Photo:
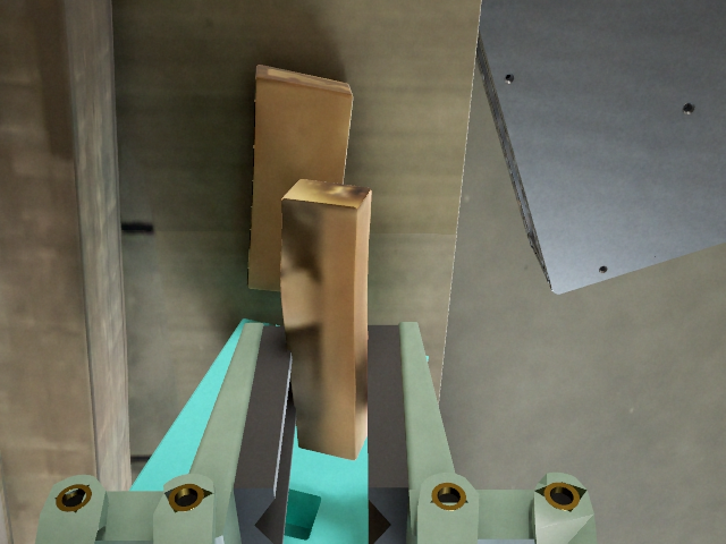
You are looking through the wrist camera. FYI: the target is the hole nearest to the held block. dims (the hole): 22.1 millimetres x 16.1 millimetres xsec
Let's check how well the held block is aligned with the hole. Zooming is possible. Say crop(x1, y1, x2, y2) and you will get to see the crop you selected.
crop(80, 94, 530, 544)
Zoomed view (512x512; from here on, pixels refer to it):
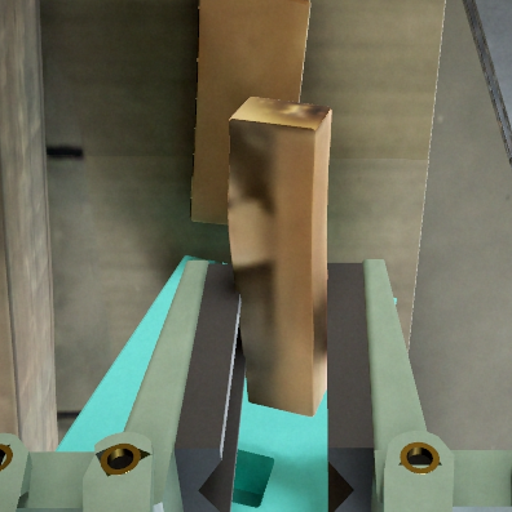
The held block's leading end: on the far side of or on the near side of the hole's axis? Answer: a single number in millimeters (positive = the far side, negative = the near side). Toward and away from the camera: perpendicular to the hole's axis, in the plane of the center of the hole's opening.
0.3
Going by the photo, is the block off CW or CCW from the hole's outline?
It's off 8° CW.
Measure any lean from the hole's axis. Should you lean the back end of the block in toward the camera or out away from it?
away
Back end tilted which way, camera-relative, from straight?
Toward the camera.
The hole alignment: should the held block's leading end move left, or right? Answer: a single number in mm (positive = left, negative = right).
13.5
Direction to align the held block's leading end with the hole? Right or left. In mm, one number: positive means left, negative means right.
13.5
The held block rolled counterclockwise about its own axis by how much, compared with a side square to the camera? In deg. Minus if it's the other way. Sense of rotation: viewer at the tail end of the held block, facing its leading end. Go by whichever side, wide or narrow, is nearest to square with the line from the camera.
-23
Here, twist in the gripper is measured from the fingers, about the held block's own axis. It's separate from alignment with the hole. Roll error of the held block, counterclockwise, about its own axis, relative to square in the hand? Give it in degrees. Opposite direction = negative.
-20
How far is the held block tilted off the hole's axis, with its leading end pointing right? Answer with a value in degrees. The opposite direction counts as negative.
6
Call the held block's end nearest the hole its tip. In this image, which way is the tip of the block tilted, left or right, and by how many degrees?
Right, 6 degrees
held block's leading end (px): [288, 396]
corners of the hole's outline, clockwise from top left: [191, 437], [276, 457], [258, 509], [167, 486]
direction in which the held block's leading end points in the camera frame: [0.01, 0.84, 0.54]
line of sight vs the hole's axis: 42 degrees
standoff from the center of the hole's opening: 25.0 mm
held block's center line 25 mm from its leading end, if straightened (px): [297, 307]
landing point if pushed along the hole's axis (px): [280, 474]
